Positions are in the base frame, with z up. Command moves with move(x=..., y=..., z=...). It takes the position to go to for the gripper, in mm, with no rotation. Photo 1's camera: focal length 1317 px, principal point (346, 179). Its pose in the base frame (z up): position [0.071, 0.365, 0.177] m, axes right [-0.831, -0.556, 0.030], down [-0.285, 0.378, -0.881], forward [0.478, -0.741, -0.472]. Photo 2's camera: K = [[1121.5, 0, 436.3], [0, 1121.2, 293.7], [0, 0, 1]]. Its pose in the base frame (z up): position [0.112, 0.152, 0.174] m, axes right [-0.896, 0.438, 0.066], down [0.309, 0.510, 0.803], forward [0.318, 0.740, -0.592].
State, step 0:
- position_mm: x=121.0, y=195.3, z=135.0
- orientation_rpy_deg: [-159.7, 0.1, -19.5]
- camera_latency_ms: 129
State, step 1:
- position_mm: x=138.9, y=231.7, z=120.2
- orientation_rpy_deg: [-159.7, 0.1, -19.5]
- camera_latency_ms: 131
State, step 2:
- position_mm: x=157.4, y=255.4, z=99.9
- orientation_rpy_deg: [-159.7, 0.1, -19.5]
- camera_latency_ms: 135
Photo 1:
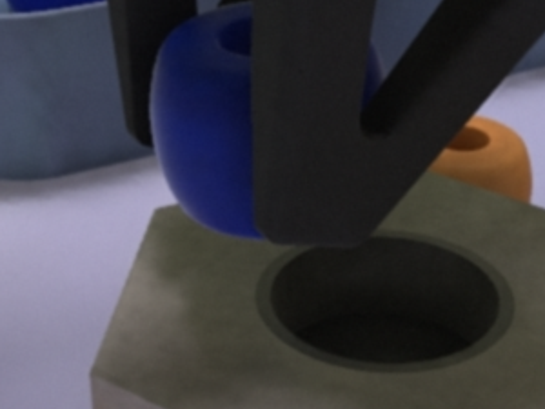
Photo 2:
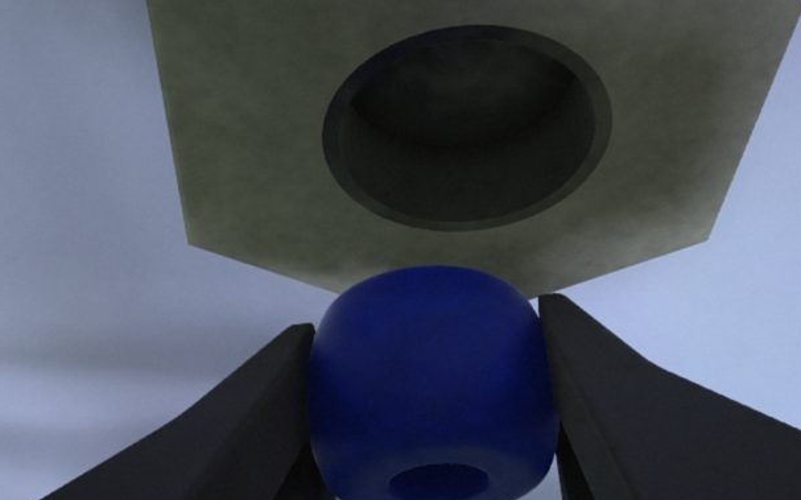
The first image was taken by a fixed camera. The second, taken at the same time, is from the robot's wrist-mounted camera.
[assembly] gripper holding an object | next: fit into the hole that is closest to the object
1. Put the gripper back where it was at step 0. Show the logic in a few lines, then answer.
Now at x=157.4, y=255.4, z=99.9
Move by x=-36.4, y=-60.1, z=35.1
x: 157.4 - 36.4 = 121.0
y: 255.4 - 60.1 = 195.3
z: 99.9 + 35.1 = 135.0
Answer: move(x=121.0, y=195.3, z=135.0)

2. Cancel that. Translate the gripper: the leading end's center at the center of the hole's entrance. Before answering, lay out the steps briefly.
Now at x=157.4, y=255.4, z=99.9
Move by x=-10.9, y=-9.0, z=-15.7
x: 157.4 - 10.9 = 146.5
y: 255.4 - 9.0 = 246.4
z: 99.9 - 15.7 = 84.2
Answer: move(x=146.5, y=246.4, z=84.2)
